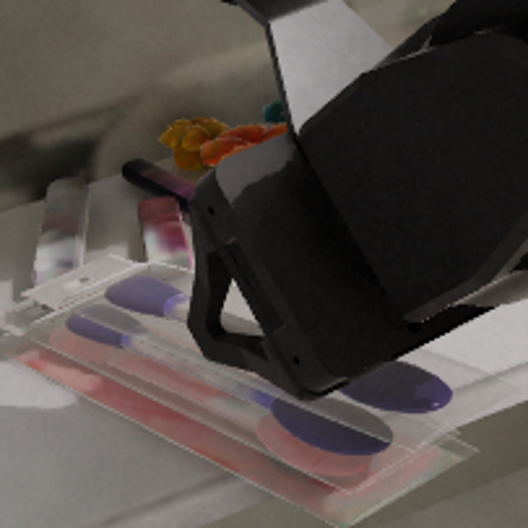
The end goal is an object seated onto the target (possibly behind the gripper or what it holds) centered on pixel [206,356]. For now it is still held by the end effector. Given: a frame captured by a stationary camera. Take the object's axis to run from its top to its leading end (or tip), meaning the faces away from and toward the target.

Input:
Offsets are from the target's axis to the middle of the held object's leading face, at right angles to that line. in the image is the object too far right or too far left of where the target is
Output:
too far right
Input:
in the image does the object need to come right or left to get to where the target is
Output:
left
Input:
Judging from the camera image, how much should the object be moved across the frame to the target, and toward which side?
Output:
8.5 mm toward the left
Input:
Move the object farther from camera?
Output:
No
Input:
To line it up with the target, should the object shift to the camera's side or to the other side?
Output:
the camera's side
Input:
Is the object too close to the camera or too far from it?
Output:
Too far
